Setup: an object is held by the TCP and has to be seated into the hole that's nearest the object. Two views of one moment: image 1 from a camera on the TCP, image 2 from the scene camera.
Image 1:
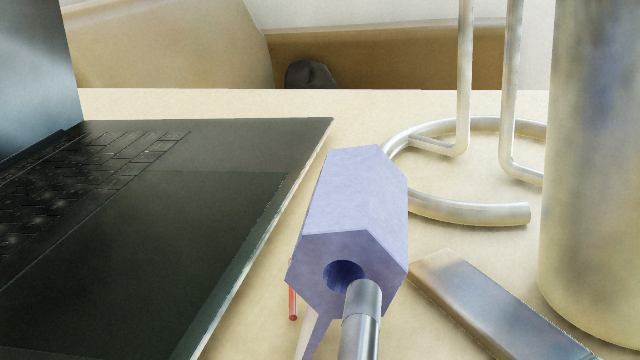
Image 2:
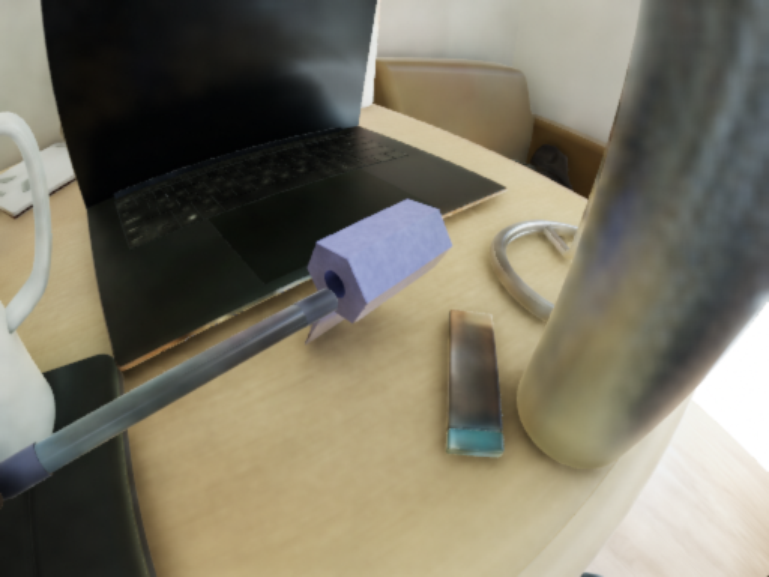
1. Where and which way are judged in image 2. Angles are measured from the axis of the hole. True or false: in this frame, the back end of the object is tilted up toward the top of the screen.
True

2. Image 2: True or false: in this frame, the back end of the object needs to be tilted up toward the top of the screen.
False

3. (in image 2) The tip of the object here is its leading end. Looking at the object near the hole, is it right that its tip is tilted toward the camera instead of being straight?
No

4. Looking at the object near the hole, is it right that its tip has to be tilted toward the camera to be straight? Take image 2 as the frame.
Yes

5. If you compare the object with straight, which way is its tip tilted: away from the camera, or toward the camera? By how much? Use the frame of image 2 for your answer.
Away from the camera, 4.7 degrees

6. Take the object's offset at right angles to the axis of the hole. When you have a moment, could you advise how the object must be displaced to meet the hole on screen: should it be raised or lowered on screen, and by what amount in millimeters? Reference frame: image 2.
Raised, 4 mm

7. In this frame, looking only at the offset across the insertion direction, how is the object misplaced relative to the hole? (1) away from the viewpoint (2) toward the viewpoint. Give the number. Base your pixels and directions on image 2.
2
